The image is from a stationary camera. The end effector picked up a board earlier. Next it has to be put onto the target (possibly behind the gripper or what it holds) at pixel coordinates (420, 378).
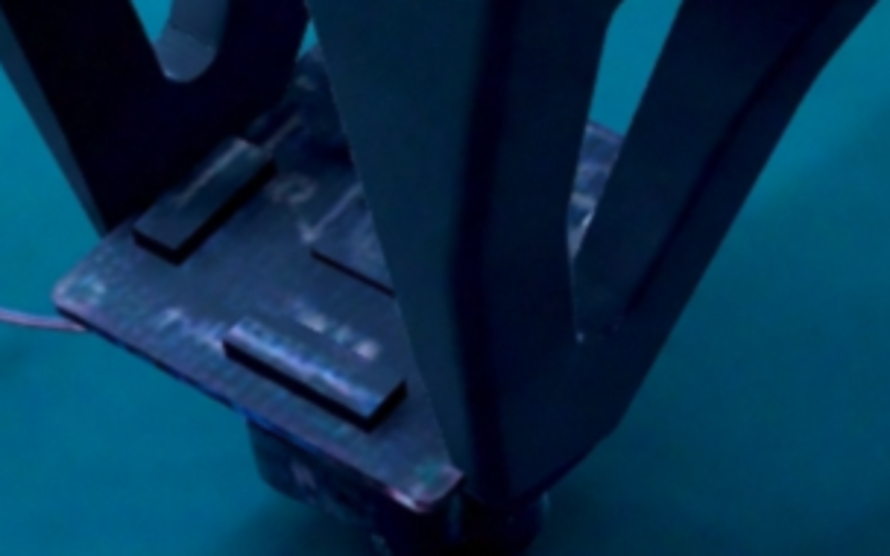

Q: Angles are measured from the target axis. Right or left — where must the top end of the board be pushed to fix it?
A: It must be pushed to the left.
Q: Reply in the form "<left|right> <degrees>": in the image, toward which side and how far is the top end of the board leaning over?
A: right 2
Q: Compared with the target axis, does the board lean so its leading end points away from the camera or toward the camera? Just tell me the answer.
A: away
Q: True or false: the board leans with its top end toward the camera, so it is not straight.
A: True
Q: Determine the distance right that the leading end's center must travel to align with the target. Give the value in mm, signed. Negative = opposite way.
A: 0
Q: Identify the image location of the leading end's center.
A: [391, 257]
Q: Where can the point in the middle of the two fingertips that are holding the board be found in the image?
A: [353, 336]
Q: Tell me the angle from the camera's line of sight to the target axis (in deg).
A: 54 degrees
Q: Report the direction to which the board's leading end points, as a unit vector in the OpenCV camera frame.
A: [0.08, 0.70, 0.71]
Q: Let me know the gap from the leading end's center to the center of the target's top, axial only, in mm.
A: 12 mm
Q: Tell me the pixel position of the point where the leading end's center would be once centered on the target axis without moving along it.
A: [392, 254]
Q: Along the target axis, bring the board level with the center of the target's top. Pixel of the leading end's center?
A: [419, 381]
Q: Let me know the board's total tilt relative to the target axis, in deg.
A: 13 degrees
